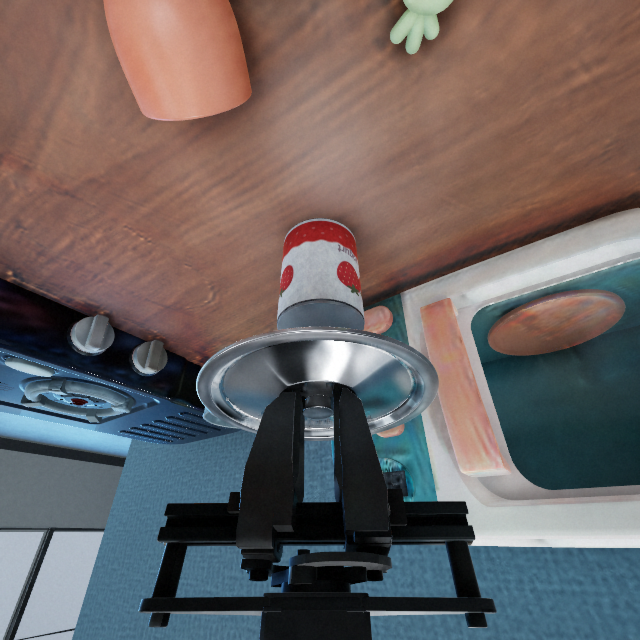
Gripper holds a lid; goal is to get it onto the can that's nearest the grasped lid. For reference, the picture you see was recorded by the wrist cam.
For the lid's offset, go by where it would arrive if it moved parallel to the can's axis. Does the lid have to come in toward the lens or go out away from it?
out

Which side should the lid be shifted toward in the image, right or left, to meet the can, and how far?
Right, 1.6 mm

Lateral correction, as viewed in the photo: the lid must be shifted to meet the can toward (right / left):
Right

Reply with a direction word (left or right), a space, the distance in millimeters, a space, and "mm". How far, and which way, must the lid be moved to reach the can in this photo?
right 1.6 mm

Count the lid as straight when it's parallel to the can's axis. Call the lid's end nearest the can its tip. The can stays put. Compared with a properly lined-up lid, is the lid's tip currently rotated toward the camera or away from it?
The tip is rotated 6° away from the camera.

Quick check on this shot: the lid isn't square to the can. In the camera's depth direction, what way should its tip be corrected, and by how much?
Toward the camera, 6°
